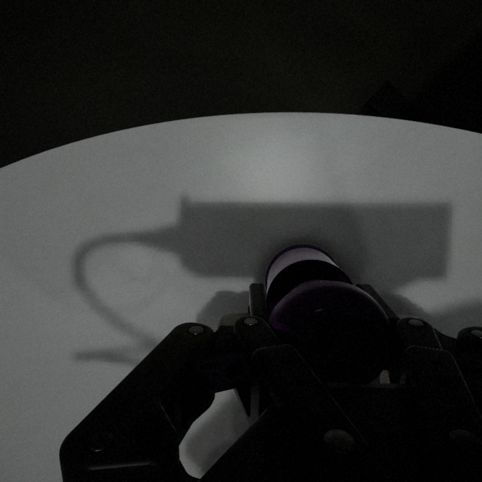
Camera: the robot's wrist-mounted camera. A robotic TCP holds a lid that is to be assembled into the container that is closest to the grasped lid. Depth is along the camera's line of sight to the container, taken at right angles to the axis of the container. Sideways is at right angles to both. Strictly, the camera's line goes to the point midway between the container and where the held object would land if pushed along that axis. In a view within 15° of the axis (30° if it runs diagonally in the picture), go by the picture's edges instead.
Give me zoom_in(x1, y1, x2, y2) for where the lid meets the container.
zoom_in(240, 190, 420, 370)
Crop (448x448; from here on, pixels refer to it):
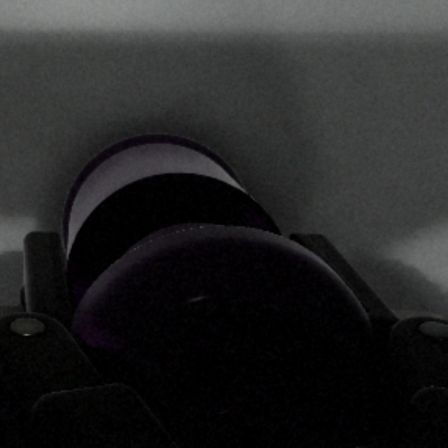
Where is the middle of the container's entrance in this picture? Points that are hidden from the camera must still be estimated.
(178, 284)
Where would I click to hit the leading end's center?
(190, 299)
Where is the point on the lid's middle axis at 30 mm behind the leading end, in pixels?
(229, 409)
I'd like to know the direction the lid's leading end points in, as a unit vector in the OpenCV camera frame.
[0.02, -0.34, 0.94]
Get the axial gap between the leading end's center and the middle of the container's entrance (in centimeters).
1.6 cm
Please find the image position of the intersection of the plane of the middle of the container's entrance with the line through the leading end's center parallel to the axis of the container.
(180, 274)
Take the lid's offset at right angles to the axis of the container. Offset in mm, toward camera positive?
2 mm
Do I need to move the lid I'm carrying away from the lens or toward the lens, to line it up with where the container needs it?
I need to move it away from the lens.
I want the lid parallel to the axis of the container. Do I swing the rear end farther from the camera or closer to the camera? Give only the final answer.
closer
